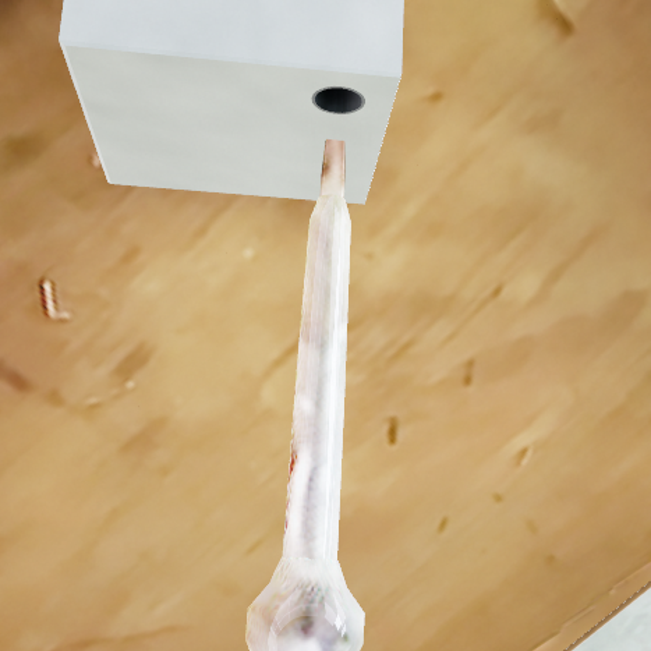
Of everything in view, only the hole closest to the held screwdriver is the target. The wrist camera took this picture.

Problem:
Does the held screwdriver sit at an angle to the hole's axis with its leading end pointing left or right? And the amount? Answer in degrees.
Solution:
Right, 1 deg

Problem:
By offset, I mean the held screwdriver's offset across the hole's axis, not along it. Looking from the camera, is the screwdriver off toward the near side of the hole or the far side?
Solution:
Near side

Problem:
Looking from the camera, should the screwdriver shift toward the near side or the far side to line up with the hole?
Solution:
Far side

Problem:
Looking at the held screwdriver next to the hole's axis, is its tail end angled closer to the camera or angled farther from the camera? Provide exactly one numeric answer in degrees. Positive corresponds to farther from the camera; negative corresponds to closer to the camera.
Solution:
0

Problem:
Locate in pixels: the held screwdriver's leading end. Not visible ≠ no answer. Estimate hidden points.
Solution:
[335, 140]

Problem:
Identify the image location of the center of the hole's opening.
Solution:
[338, 100]

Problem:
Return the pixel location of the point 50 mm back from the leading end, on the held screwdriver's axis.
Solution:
[311, 520]

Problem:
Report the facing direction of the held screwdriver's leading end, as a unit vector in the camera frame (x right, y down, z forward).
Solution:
[0.04, -0.97, 0.24]

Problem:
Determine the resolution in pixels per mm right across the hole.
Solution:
7.1

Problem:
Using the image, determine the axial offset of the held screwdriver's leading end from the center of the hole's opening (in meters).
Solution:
0.0090 m

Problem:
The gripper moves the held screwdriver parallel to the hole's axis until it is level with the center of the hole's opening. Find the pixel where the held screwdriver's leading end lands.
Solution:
[338, 79]

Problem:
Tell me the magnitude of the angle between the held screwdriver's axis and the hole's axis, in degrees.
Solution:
1 deg
